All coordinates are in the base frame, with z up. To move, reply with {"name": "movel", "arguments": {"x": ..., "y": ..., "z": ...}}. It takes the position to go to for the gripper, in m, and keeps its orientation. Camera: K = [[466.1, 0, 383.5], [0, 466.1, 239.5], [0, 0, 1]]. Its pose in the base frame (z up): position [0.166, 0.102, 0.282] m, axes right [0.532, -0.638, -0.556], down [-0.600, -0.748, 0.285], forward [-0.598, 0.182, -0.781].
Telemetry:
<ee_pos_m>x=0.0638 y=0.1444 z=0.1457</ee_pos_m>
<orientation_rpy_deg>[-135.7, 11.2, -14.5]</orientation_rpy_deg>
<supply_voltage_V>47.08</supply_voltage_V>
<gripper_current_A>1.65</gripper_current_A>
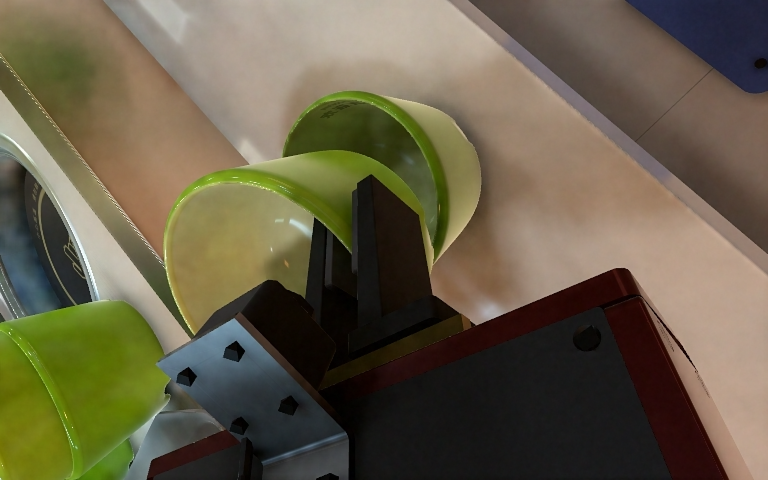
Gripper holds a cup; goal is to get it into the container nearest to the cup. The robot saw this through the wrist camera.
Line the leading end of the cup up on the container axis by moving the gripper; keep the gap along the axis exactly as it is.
{"name": "movel", "arguments": {"x": 0.0691, "y": 0.1612, "z": 0.1457}}

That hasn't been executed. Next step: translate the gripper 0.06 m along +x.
{"name": "movel", "arguments": {"x": 0.1238, "y": 0.1444, "z": 0.1457}}
